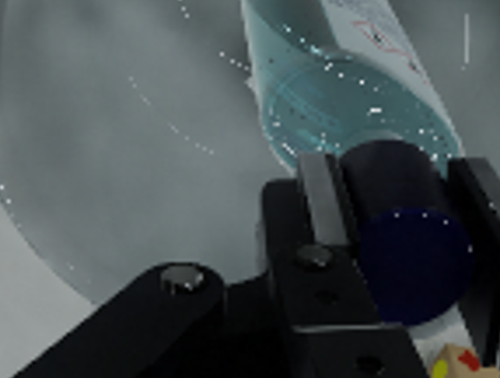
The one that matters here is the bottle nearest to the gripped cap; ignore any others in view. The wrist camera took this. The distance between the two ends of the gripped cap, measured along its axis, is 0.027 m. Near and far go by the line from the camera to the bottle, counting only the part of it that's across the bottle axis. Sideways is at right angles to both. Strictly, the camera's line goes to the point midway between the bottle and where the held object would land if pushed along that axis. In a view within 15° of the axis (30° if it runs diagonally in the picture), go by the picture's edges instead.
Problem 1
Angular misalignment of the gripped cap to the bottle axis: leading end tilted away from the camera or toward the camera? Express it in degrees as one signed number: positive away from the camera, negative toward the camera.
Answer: 5

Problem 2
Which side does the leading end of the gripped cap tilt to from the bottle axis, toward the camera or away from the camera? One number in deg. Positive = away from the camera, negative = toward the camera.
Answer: 5
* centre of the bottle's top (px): [373, 161]
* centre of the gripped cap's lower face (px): [381, 193]
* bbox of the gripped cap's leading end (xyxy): [319, 138, 441, 246]
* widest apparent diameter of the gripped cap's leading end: 125 px
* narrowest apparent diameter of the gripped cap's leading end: 106 px
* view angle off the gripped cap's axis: 32°
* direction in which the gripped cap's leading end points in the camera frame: [0.02, -0.42, 0.91]
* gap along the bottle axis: 11.0 mm
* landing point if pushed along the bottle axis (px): [370, 163]
